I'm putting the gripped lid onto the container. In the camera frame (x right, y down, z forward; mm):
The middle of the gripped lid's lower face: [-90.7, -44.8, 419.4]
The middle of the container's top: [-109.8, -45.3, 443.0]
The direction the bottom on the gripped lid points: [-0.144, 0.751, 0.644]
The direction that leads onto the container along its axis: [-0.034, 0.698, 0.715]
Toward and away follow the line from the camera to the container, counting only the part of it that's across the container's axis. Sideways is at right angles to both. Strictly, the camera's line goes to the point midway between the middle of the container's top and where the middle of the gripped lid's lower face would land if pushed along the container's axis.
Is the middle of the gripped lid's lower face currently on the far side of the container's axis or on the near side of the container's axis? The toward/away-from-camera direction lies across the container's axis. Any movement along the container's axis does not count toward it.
Near side
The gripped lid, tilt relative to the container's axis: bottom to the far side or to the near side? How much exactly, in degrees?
Near side, 3.2°
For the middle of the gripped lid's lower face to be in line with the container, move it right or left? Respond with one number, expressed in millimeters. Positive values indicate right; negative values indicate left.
-13.5
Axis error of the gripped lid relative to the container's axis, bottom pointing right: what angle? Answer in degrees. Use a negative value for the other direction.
-7.4
